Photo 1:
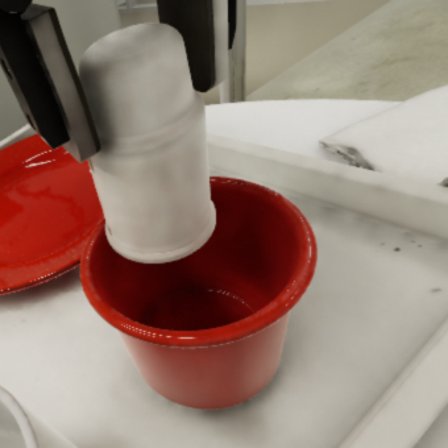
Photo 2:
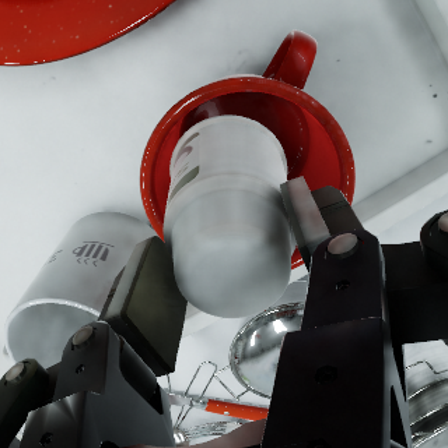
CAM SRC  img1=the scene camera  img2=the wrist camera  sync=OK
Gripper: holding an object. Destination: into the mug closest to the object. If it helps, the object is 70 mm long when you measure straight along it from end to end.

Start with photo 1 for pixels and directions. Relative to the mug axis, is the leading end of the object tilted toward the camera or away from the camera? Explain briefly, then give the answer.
Leading end at (158, 222)
50 mm back along its center line: (138, 110)
If it were straight, that would be at (131, 106)
The difference has a component of 5.1 px toward the camera
At about 1.3 px/mm, that's 5.1 / 1.3 = 3.9 mm
Its tail end leans asin(3.9 / 50) = 4° that way, so its leading end points away from the camera
Final answer: Away
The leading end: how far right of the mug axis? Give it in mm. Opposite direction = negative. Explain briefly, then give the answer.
Leading end at (158, 222), mug at (184, 242)
Gap along the axis ≈ 5.5 mm
Pushed straight in, it lands at (160, 231)
Its miss has a component of 21.1 px left
Scale that way ≈ 2.45 px/mm
Offset = 21.1 / 2.45 = 8.6 mm
Final answer: -8.6
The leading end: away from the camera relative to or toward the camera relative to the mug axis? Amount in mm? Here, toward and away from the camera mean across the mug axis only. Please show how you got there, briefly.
Photo 1: leading end at (158, 222), mug at (184, 242)
Photo 2: leading end at (228, 170), mug at (248, 189)
Let g be the gap along the axis, d the offset away from photo 1's camera, and s the offset to the right in photo 1
s ≈ -8.6 mm
In photo 1 it looks 10.4 mm out along the axis: 0.71 g + 0.7 d + 0.03 s = 10.4
In photo 2 it looks -8.1 mm out along the axis: 0.36 g - 0.92 d + 0.14 s = -8.1
Solving: g = 5.5 mm, d = 9.6 mm
Final answer: Away, 9.6 mm
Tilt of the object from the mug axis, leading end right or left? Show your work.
Leading end at (158, 222)
50 mm back along its center line: (138, 110)
If it were straight, that would be at (131, 106)
The difference has a component of 6.3 px right
At about 3.24 px/mm, that's 6.3 / 3.24 = 1.9 mm
Its tail end leans asin(1.9 / 50) = 2° that way, so its leading end points left
Final answer: Left
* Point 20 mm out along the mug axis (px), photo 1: (178, 204)
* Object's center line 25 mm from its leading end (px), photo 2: (229, 198)
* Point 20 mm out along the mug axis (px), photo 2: (249, 208)
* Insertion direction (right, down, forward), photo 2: [0.01, -0.43, 0.90]
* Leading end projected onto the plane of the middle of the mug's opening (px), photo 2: (228, 165)
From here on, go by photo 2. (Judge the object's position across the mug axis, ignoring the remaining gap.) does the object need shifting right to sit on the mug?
yes
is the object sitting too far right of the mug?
no
